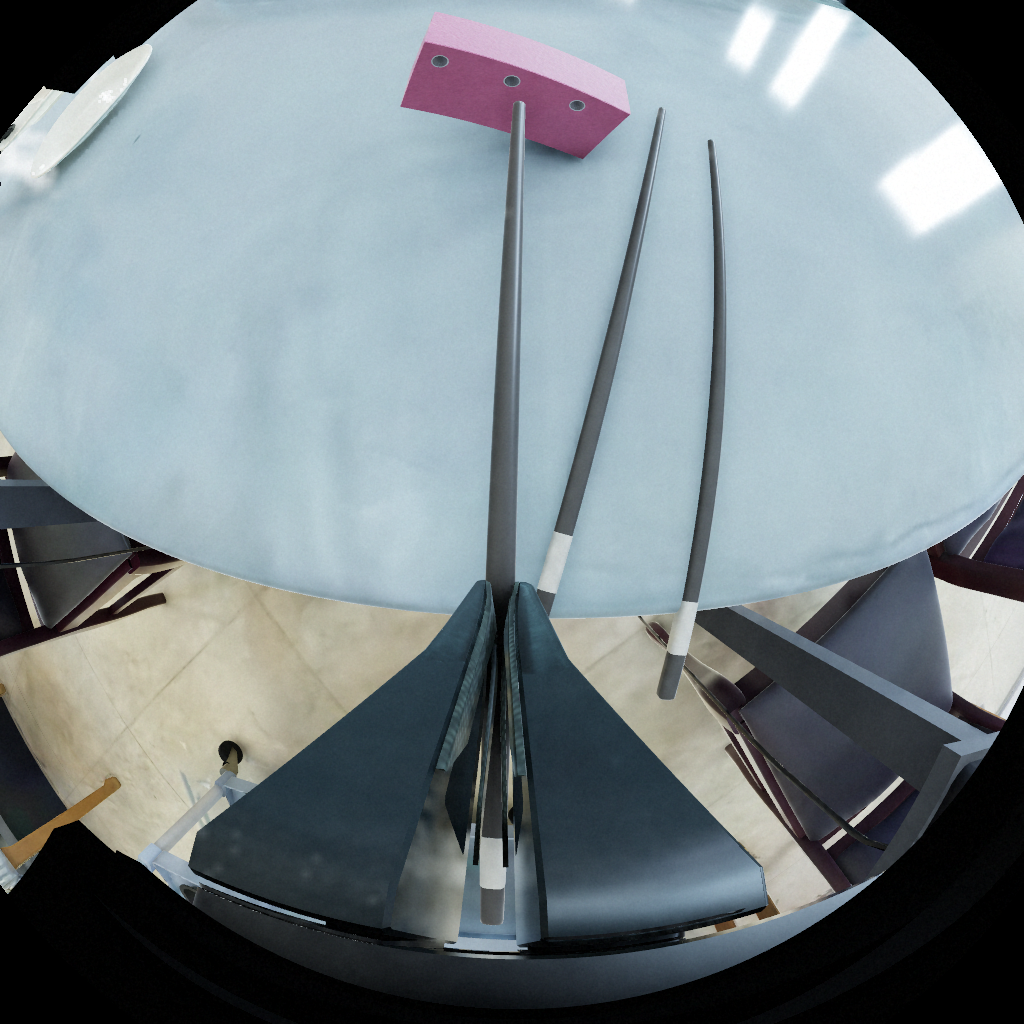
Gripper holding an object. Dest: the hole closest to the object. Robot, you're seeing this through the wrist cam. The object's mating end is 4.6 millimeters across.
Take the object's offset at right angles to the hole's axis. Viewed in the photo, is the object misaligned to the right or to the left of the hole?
Right
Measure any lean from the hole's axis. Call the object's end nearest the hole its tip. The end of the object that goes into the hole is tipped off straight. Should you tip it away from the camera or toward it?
toward
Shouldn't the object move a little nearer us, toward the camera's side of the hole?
No
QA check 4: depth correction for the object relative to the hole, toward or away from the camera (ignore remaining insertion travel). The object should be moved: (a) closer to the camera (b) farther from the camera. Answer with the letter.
b
